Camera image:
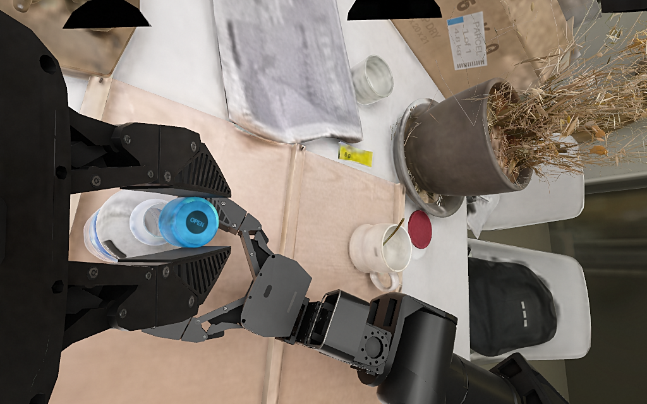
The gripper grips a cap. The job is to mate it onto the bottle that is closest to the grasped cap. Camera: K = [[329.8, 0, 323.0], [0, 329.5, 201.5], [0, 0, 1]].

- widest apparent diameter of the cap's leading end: 50 px
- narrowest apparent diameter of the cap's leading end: 48 px

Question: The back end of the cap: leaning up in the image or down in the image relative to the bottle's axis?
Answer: down

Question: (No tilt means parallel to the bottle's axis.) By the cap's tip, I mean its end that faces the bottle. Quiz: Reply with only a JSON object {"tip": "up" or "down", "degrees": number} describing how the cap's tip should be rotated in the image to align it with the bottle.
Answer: {"tip": "down", "degrees": 4}

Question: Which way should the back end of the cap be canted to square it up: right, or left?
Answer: It should be canted left.

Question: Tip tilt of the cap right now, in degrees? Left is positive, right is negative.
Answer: +10°
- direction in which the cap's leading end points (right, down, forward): [-0.76, 0.03, 0.65]
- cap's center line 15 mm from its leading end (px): (195, 222)

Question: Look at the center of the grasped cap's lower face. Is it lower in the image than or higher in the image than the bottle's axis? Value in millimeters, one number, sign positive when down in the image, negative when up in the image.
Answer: 3
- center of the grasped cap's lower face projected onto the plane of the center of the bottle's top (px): (171, 224)

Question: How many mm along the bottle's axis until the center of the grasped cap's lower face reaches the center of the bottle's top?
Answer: Can't tell exactly from nearly end-on: probably 8 to 34 mm. A side view would help.
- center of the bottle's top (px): (162, 220)
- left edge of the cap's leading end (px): (158, 220)
